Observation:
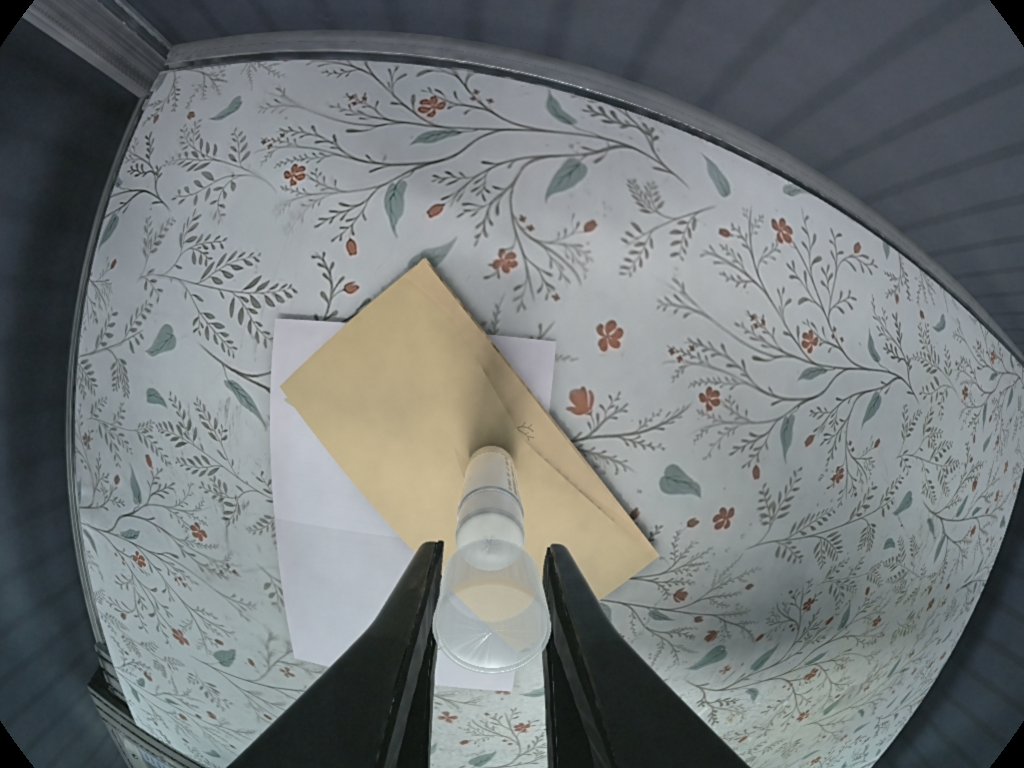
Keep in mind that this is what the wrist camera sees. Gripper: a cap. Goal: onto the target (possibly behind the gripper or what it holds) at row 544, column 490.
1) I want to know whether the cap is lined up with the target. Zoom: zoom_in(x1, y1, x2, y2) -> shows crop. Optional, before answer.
zoom_in(380, 440, 590, 650)
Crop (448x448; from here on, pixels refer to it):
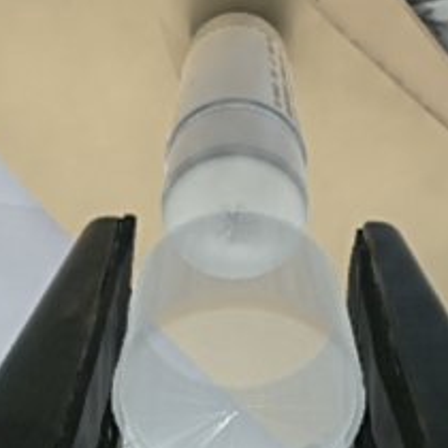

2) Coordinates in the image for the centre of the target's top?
(235, 223)

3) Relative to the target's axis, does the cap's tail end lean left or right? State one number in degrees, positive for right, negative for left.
0

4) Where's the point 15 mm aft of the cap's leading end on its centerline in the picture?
(238, 361)

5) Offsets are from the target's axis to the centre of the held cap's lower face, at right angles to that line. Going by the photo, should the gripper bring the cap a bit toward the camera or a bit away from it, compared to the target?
A bit away from the camera, 2.1 mm.

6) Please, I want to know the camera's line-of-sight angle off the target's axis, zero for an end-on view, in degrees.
26

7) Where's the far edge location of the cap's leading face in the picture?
(237, 390)

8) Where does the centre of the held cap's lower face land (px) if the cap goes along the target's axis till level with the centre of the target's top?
(237, 211)

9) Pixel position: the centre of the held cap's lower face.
(237, 303)

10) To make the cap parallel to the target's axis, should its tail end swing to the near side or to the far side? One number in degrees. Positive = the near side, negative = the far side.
-6

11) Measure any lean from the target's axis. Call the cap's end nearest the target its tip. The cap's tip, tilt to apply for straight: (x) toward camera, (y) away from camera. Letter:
x

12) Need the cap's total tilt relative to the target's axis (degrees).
6
